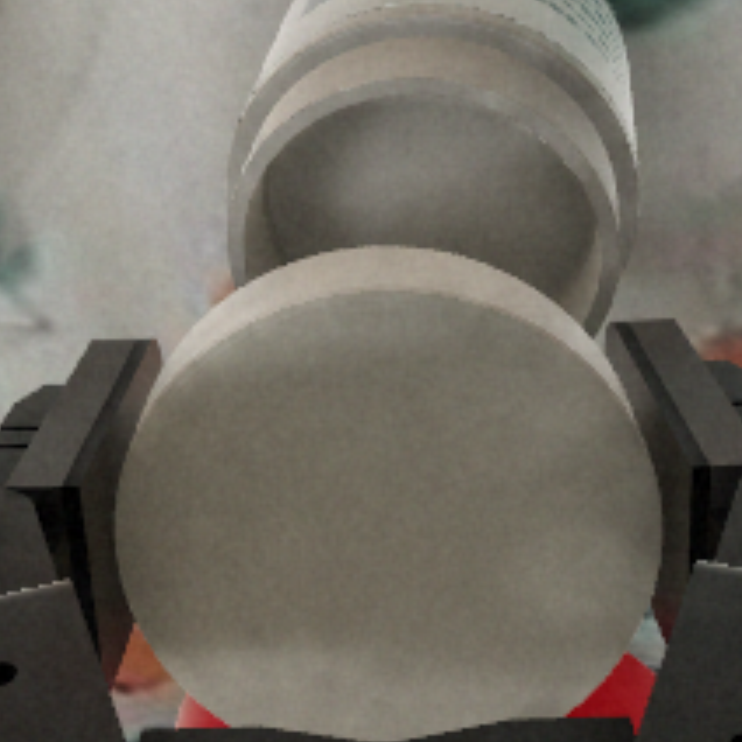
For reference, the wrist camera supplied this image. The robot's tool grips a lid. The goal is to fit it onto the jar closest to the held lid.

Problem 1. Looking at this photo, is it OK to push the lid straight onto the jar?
Not yet. Swing the lid's tail end 4° to the left and 13° further from the camera, pivoting on its leading end. Move the lid 13.5 mm nearer to the camera. Then slide it straight on.
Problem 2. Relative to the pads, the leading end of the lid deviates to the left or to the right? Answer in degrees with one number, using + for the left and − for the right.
0
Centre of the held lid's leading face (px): (386, 485)
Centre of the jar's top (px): (419, 259)
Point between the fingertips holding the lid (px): (385, 422)
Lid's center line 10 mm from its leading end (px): (386, 535)
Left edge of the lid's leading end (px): (135, 451)
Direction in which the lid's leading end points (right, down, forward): [0.03, -0.33, 0.94]
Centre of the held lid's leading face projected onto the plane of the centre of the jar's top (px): (407, 360)
